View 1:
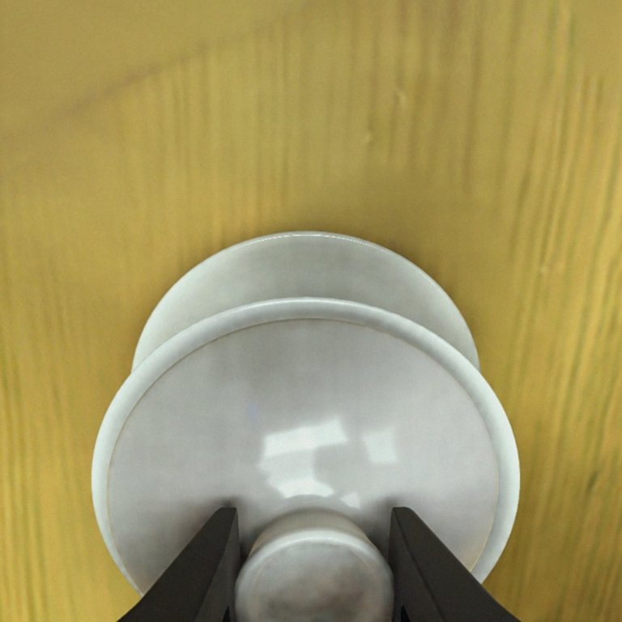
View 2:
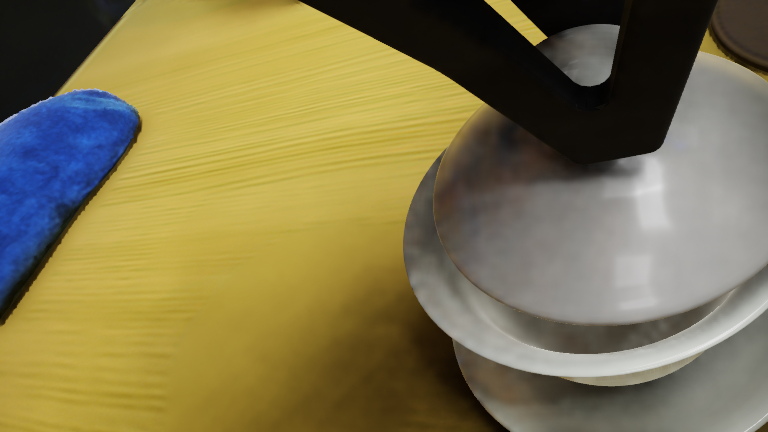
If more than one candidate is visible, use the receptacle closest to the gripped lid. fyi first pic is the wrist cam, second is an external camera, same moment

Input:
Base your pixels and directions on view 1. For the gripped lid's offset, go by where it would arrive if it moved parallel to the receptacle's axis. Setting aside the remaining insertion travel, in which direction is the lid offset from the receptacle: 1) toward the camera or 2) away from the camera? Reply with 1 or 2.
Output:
1
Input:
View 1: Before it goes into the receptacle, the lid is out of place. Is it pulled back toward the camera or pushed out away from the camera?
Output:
Pulled back
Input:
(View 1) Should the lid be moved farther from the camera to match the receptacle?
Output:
Yes
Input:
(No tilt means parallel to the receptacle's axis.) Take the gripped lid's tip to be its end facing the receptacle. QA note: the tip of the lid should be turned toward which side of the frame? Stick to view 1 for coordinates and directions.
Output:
Right
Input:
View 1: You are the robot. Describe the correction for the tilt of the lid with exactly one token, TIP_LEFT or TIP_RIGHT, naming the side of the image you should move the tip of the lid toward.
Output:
TIP_RIGHT
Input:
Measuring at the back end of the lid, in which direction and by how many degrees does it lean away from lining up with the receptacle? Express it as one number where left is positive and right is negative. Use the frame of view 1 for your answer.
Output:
-3°
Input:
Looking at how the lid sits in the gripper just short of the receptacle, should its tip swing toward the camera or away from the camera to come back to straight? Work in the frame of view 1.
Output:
Its tip should swing 2° toward the camera.
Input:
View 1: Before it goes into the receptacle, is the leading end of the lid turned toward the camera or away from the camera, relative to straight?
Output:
away
